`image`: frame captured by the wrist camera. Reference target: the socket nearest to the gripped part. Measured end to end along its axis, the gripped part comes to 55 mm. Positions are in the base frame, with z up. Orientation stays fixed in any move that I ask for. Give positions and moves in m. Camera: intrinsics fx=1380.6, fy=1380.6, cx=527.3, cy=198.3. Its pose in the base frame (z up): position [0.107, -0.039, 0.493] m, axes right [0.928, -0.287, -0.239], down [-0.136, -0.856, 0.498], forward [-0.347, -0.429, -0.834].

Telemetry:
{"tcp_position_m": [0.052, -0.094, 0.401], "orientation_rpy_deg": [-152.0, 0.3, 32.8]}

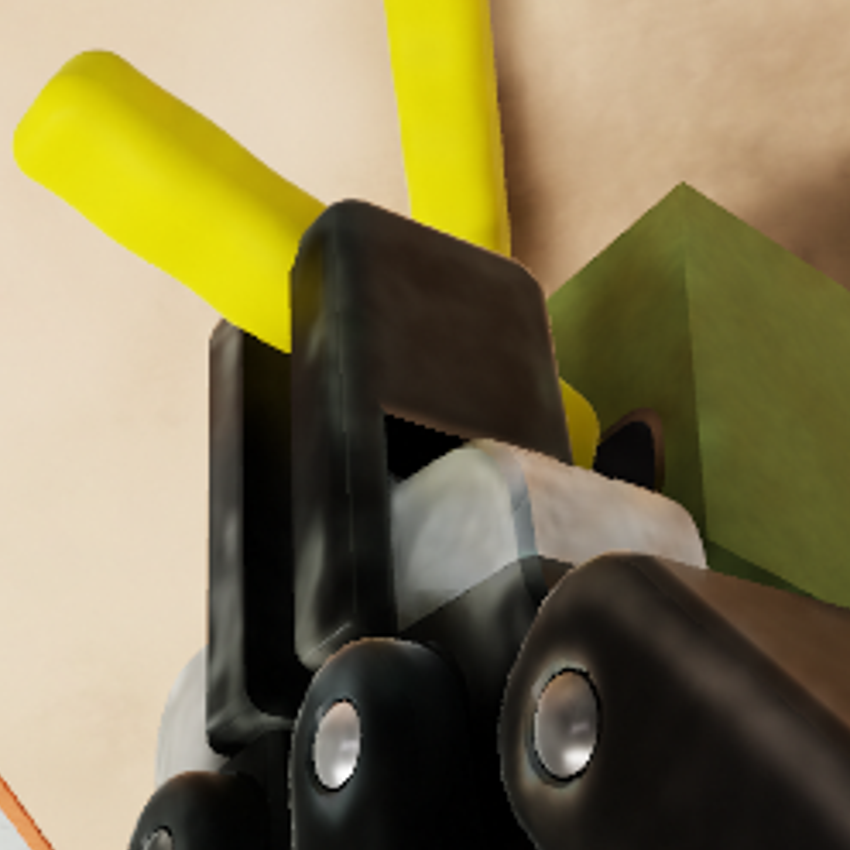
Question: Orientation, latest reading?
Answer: [-152.0, 0.3, 32.8]
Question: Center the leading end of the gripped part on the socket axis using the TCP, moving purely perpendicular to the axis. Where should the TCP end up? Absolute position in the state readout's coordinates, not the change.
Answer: [0.056, -0.093, 0.405]
